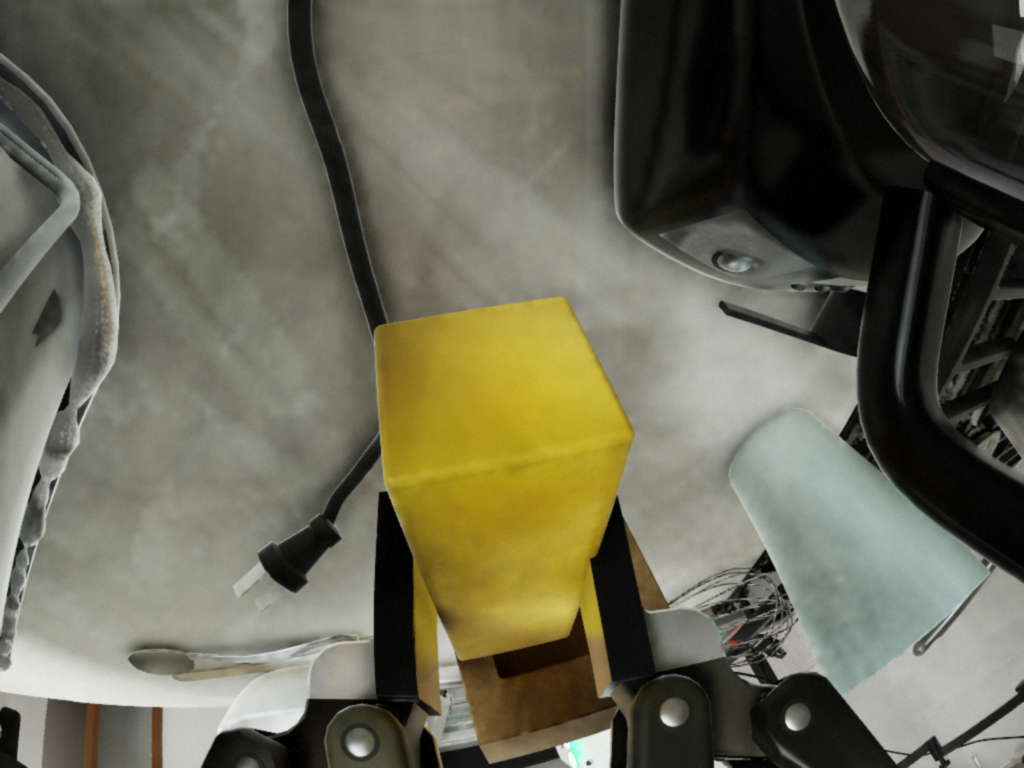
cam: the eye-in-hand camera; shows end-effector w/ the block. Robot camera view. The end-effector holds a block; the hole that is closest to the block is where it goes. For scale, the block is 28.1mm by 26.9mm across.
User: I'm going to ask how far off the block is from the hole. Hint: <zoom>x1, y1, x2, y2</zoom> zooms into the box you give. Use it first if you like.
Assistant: <zoom>250, 120, 860, 730</zoom>
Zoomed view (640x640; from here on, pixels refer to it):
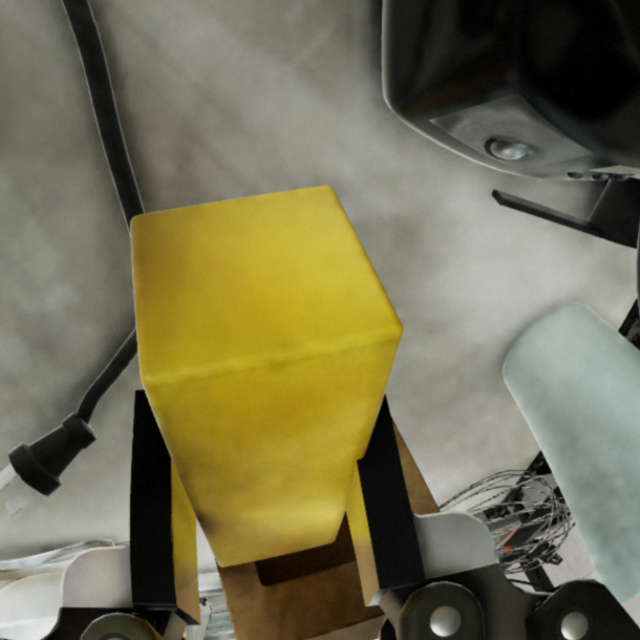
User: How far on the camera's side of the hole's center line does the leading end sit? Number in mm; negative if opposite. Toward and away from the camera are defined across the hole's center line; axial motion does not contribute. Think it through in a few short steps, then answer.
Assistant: Leading end at (265, 506), hole at (305, 518)
Gap along the axis ≈ 8.0 mm
Pushed straight in, it lands at (266, 519)
Its miss has a component of 0.7 px away from the camera
Scale that way ≈ 3.45 px/mm
Offset = 0.7 / 3.45 = 0.2 mm
Answer: -0.2
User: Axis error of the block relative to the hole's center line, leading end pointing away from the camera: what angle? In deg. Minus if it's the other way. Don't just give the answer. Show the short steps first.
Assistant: If it were straight, the block would be seen about 26° from end-on
It's seen about 19° from end-on
Its back end leans 26 - 19 = 7° toward the camera, so its leading end points away from the camera
Answer: 7
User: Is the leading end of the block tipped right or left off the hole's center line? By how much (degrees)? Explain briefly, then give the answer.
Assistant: Leading end at (265, 506)
50 mm back along its center line: (259, 405)
If it were straight, that would be at (252, 376)
The difference has a component of 6.8 px right
At about 6.01 px/mm, that's 6.8 / 6.01 = 1.1 mm
Its back end leans asin(1.1 / 50) = 1° that way, so its leading end points left
Answer: Left, 1°
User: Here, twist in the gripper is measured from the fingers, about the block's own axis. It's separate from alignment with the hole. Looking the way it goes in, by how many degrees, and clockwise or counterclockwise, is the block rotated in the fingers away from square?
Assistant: It's rotated 8° counterclockwise away from square.
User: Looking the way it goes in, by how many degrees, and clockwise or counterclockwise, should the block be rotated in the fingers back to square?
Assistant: It should be rotated 8° clockwise back to square.
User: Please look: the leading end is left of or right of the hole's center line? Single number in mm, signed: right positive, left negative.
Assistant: -10.0
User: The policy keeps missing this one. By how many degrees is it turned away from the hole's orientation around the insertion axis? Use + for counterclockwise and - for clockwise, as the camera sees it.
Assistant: -2°
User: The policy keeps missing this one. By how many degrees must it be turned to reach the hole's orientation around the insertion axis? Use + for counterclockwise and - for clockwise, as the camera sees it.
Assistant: 2°
